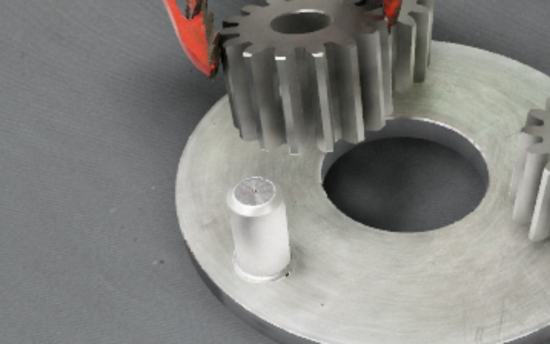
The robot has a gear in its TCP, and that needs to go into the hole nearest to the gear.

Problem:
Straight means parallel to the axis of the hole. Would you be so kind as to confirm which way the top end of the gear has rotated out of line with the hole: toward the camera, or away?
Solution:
Away
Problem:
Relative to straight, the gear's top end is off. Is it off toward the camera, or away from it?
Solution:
away
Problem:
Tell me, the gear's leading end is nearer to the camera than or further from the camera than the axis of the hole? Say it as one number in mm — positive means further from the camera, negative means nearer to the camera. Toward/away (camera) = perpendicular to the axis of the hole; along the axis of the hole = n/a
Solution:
-8.7
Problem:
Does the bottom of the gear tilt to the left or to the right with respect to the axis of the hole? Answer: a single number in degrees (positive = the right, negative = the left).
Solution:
+4
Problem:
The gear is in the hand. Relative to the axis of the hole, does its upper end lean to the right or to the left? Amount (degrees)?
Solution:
Left, 4 deg
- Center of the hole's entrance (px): (404, 171)
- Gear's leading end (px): (313, 115)
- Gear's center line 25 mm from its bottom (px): (301, 22)
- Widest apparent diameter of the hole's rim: 168 px
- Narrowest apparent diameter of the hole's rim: 114 px
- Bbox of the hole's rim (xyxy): [321, 117, 489, 231]
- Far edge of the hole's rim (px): (402, 117)
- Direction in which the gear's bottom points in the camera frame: [0.07, 0.74, 0.67]
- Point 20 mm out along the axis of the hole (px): (407, 116)
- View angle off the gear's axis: 64 deg
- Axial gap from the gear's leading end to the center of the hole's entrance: 27.2 mm
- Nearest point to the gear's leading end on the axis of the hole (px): (408, 95)
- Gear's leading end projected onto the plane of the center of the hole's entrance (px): (317, 191)
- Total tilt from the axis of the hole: 12 deg
